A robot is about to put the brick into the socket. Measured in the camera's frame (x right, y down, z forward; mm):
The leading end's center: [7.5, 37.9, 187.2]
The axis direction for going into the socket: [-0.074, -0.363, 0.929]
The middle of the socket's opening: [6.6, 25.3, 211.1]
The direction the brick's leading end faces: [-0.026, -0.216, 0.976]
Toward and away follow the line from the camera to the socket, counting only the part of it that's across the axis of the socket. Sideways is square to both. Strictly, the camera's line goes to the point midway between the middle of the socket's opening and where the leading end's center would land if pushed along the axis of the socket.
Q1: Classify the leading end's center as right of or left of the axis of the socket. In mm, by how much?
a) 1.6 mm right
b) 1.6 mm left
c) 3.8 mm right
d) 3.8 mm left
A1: b
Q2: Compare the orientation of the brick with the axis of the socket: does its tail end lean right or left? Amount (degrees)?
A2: 1.0 deg left
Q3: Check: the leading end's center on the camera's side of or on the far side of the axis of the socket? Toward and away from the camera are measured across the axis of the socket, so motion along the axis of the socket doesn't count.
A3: far side
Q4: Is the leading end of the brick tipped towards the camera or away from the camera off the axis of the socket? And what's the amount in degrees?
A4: 9.2 deg away
